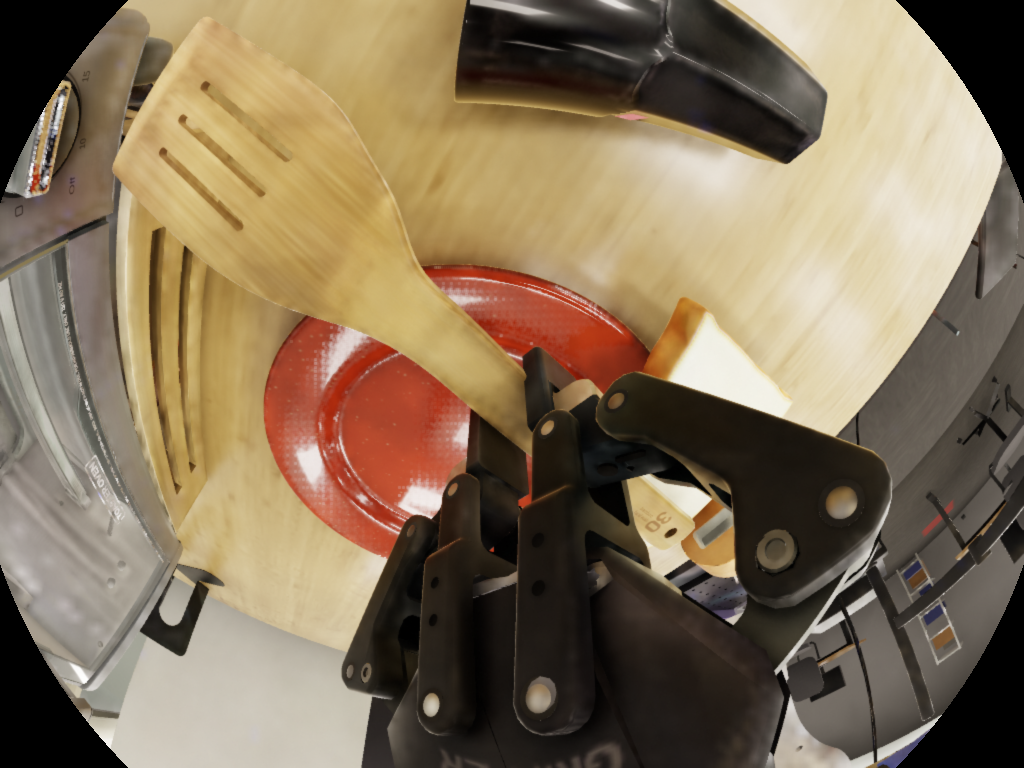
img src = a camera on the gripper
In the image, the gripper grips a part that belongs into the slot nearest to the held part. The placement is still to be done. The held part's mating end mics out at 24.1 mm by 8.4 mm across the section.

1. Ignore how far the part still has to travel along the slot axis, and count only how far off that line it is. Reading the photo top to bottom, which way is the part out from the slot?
Toward the bottom
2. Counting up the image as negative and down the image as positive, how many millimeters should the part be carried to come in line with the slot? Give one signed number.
-12.5 mm
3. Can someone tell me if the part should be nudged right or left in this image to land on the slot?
It should be nudged right.
